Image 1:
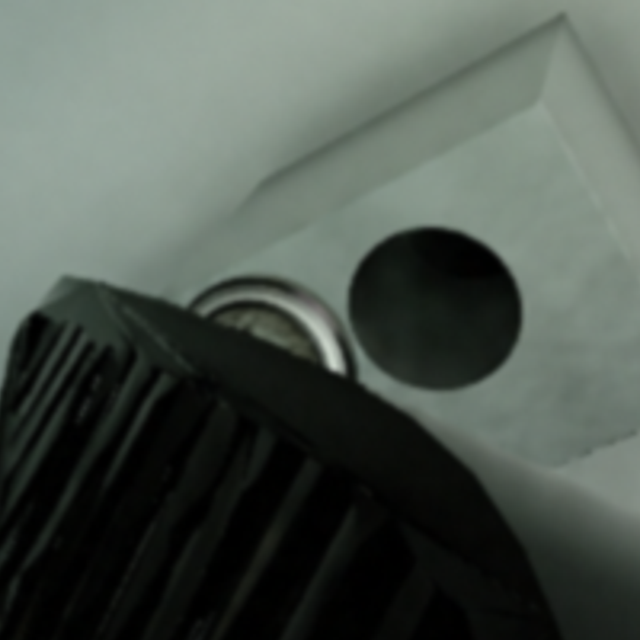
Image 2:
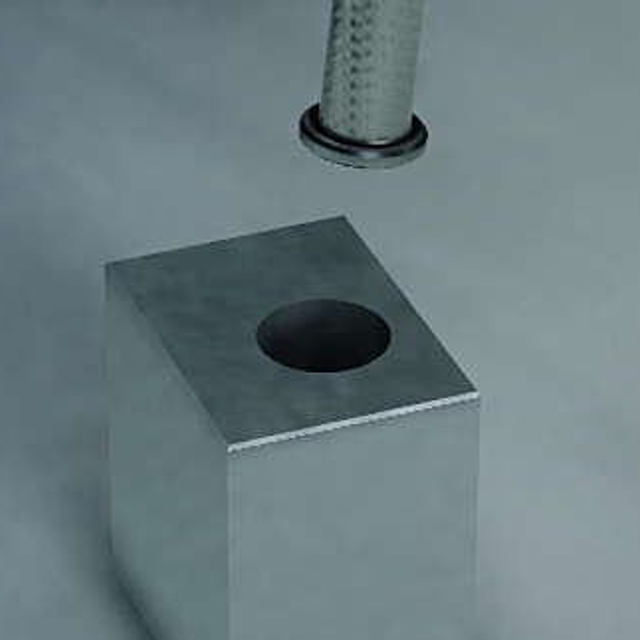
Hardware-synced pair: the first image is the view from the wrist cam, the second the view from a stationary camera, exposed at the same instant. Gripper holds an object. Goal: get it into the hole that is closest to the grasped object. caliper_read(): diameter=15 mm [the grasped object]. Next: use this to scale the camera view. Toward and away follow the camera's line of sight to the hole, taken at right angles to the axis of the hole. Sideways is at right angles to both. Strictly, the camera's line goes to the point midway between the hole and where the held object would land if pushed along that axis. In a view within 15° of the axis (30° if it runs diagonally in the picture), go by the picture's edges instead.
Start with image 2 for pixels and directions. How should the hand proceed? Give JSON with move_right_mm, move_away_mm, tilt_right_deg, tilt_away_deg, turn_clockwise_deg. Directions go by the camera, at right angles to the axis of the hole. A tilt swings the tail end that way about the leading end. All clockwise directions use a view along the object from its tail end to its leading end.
{"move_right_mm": -4.4, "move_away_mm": -9.7, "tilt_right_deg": -6, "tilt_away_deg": -4, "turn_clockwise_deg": 0}
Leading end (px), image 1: (266, 365)
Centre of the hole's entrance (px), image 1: (433, 310)
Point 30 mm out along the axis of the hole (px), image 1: (376, 465)
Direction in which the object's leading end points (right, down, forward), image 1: [0.32, -0.20, 0.93]
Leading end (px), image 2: (362, 140)
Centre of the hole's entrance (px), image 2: (323, 335)
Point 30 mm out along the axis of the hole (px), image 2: (324, 112)
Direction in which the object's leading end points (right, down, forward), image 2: [-0.10, 0.86, 0.50]
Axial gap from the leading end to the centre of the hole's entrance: 20.7 mm
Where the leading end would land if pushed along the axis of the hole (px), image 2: (360, 291)
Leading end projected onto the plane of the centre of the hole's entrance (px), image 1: (321, 274)

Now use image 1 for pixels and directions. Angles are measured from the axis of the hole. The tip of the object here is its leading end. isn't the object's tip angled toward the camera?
no

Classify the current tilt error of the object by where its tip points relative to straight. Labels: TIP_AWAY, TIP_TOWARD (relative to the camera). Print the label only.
TIP_AWAY
